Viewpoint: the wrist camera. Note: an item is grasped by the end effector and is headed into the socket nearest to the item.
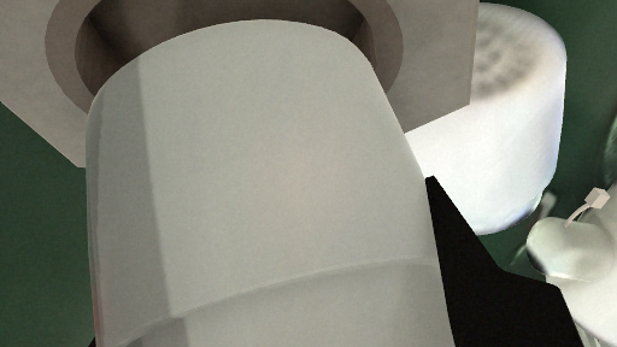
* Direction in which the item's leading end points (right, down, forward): [-0.26, -0.89, 0.37]
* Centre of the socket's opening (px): (230, 72)
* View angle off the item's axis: 60 degrees
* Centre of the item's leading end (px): (231, 99)
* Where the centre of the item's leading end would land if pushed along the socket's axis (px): (231, 72)
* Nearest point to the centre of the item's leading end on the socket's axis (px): (231, 99)
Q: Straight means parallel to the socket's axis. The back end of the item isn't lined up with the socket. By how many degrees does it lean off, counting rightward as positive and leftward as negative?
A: +11°
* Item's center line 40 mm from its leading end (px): (281, 301)
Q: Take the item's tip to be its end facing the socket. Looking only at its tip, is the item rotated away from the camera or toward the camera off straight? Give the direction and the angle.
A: Toward the camera, 3°
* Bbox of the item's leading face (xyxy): [92, 13, 359, 160]
